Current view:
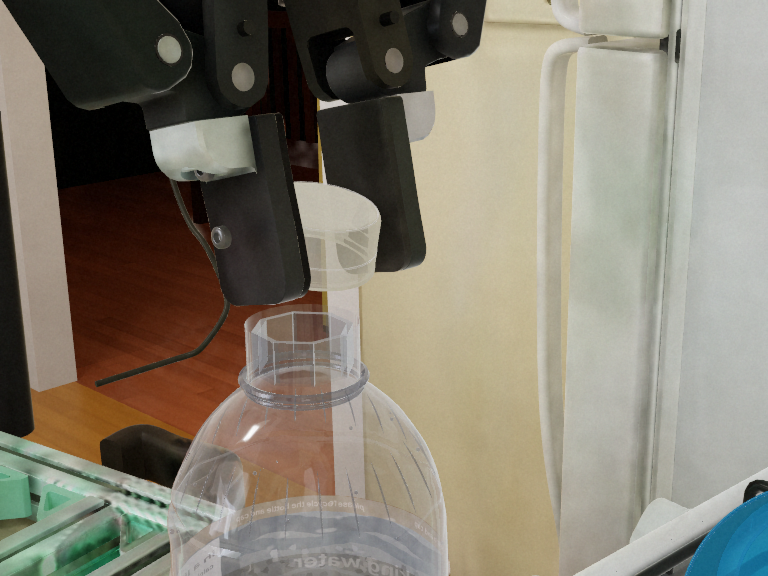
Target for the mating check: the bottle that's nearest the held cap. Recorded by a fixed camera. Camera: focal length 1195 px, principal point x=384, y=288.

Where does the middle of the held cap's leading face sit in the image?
x=311, y=261
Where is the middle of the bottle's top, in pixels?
x=302, y=327
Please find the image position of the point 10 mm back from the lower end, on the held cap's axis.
x=317, y=219
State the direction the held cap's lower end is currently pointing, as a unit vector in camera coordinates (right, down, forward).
[-0.16, 0.88, 0.44]
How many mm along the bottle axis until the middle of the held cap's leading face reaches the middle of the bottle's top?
13.2 mm
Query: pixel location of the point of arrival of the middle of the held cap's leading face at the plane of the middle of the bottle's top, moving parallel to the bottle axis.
x=313, y=319
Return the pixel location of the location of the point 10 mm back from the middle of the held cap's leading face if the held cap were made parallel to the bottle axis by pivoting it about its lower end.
x=310, y=216
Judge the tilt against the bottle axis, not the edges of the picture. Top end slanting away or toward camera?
toward
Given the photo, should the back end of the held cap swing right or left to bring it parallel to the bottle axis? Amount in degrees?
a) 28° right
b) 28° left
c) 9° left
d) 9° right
c
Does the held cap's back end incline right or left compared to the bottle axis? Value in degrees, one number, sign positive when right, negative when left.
9
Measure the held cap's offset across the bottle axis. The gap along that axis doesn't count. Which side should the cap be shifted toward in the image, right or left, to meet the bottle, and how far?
Left, 2.4 mm
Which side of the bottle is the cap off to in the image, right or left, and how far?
Right, 2.4 mm
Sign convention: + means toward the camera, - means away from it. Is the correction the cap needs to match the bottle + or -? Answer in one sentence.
The correction is +.
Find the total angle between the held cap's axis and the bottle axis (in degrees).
13°
